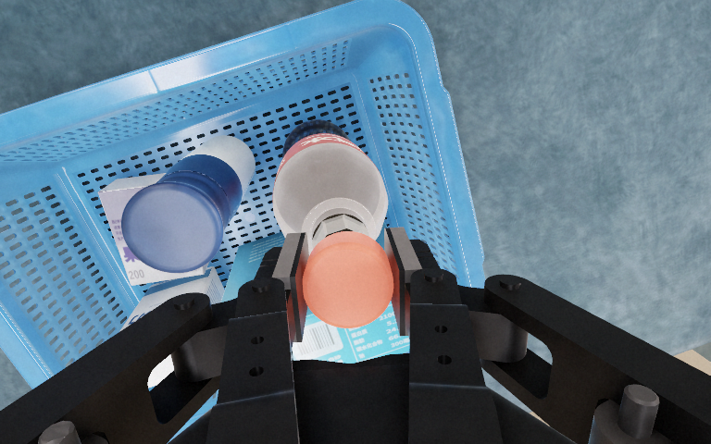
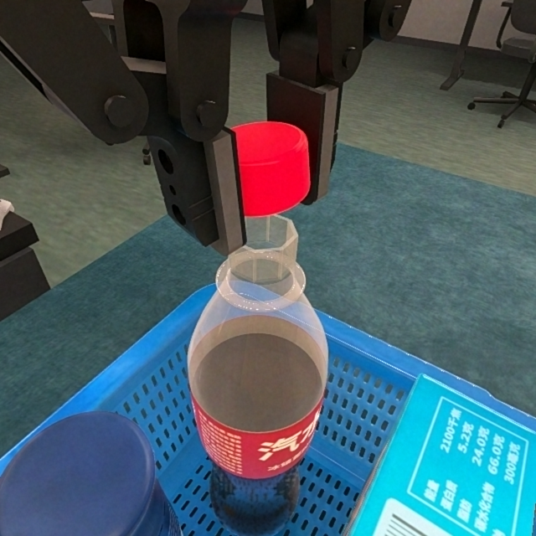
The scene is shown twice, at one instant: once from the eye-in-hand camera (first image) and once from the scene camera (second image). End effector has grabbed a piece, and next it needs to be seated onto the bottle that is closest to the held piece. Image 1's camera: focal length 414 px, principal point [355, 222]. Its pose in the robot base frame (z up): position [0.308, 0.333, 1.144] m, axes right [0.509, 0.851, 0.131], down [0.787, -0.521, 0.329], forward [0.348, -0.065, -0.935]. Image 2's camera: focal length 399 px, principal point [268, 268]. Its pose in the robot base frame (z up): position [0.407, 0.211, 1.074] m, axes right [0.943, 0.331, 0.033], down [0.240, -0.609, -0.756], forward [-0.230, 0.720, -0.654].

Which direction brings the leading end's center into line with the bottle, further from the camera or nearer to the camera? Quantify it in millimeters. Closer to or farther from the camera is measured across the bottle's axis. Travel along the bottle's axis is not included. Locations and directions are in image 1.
further, 0.2 mm

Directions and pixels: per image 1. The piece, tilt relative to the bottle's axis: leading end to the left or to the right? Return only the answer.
right

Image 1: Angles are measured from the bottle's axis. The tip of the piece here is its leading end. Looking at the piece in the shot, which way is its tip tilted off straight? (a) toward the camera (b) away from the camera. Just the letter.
b

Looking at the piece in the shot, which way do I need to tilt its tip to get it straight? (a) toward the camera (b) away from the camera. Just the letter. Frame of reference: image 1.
a
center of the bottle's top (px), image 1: [344, 254]
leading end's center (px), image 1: [348, 269]
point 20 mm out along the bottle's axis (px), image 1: [350, 277]
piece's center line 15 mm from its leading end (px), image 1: [347, 286]
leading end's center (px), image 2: [262, 192]
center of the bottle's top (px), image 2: [262, 230]
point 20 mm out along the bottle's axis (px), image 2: [263, 175]
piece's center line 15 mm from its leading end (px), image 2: [255, 145]
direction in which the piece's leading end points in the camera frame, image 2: [0.12, 0.75, 0.65]
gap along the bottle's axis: 14.4 mm
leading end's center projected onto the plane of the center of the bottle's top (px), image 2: [261, 230]
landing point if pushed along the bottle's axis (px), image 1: [343, 253]

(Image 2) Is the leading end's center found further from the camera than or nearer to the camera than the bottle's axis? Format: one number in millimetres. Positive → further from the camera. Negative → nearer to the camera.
+0.1
